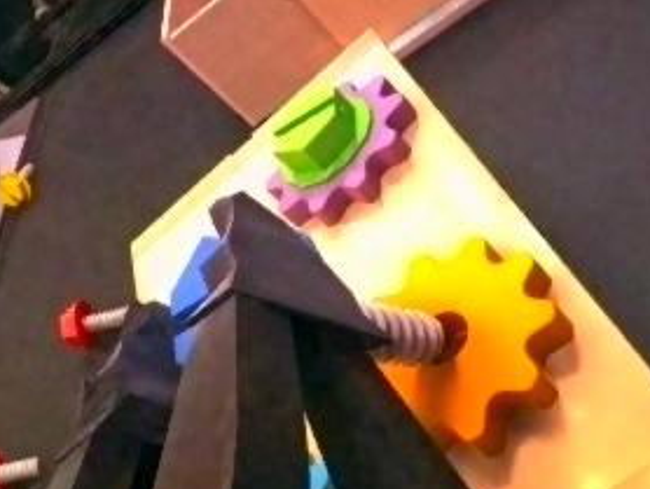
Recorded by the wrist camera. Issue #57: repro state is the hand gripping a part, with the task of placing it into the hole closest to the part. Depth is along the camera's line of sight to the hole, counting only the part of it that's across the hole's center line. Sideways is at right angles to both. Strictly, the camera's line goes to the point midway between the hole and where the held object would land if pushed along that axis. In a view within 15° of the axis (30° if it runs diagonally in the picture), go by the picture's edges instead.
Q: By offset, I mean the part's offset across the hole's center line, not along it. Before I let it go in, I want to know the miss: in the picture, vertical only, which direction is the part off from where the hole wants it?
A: Down

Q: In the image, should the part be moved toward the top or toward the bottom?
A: Top

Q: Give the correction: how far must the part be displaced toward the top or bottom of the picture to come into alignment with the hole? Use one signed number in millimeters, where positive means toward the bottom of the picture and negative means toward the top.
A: -2.4 mm

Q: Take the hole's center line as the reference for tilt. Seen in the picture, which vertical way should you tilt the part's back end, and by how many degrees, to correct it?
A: Up, 19.9°
